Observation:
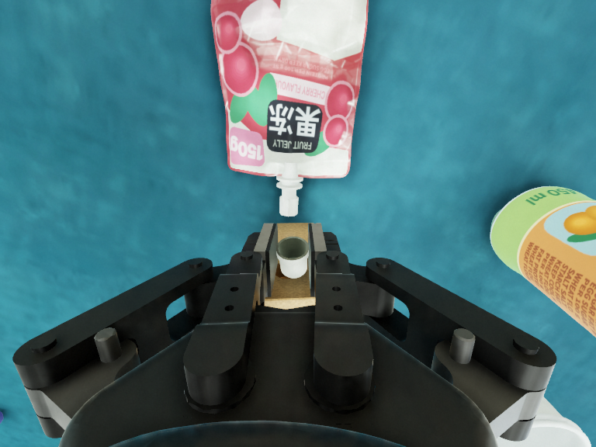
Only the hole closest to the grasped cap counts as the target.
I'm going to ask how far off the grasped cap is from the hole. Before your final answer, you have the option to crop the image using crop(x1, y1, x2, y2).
crop(240, 200, 340, 300)
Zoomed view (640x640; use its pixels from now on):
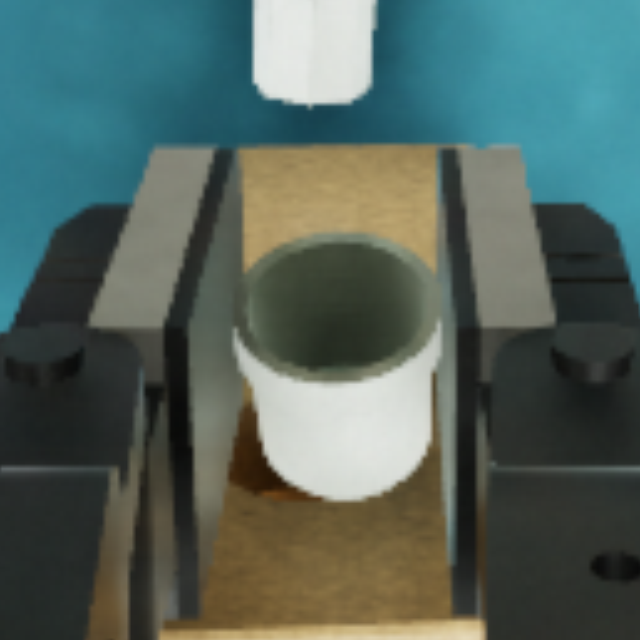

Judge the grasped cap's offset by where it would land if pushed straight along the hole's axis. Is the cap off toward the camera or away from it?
toward

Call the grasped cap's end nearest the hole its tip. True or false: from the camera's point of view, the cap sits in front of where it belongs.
True

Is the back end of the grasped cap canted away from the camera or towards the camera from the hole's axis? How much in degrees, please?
towards, 17.1°

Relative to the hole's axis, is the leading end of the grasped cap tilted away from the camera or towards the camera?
away
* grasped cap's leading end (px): (347, 443)
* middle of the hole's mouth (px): (303, 445)
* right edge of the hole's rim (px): (401, 447)
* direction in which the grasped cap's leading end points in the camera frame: [0.04, 0.75, 0.65]
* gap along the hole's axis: 2 mm
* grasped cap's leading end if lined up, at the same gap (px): (303, 426)
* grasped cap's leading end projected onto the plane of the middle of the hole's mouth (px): (346, 463)
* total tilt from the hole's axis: 17.5°
